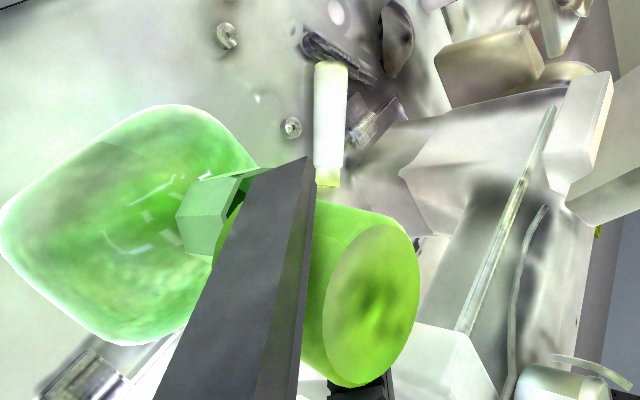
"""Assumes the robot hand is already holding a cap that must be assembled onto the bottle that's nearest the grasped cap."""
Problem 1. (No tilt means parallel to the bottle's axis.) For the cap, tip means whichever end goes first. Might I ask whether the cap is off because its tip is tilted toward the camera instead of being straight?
Yes
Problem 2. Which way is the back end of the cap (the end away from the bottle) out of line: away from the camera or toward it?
Away from the camera
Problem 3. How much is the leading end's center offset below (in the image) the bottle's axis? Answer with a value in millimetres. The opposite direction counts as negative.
10.3
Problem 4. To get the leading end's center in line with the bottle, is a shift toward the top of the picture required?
Yes
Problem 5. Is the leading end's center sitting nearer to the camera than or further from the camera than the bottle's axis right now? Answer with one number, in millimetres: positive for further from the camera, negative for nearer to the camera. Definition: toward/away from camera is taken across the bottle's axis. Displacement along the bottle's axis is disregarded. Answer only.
-3.4
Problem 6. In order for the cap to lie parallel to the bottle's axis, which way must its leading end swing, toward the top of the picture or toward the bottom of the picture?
Down
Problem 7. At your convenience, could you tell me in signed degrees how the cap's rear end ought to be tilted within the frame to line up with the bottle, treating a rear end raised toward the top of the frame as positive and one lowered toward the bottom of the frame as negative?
+6°
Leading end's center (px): (275, 257)
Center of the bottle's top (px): (271, 218)
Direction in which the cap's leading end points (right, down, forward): [-0.70, -0.07, 0.71]
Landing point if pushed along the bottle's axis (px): (258, 255)
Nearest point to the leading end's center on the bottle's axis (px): (288, 218)
